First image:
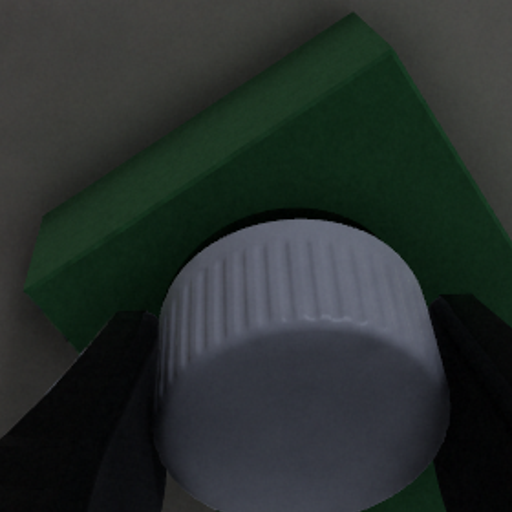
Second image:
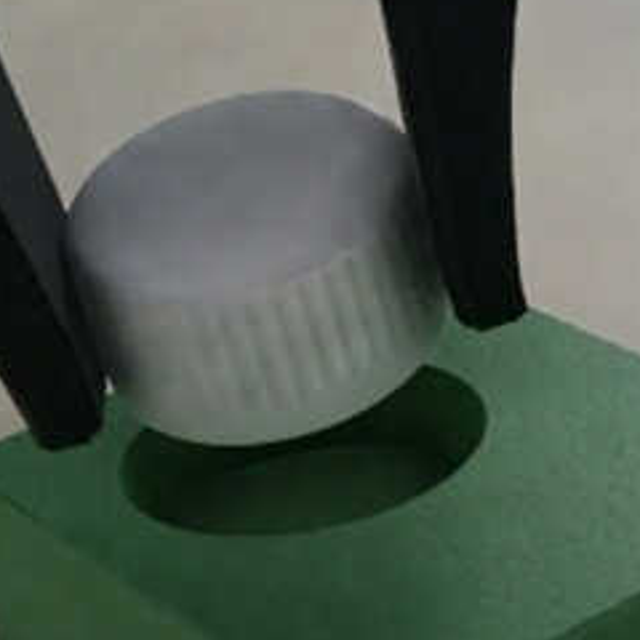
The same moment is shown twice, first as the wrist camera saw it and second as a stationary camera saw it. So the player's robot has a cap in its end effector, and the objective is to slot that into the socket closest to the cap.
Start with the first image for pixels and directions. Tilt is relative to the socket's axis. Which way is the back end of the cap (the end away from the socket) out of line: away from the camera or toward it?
Away from the camera
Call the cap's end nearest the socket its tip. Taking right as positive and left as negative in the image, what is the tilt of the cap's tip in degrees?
7.2°
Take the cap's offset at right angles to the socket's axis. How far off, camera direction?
6.4 mm too close to the camera.
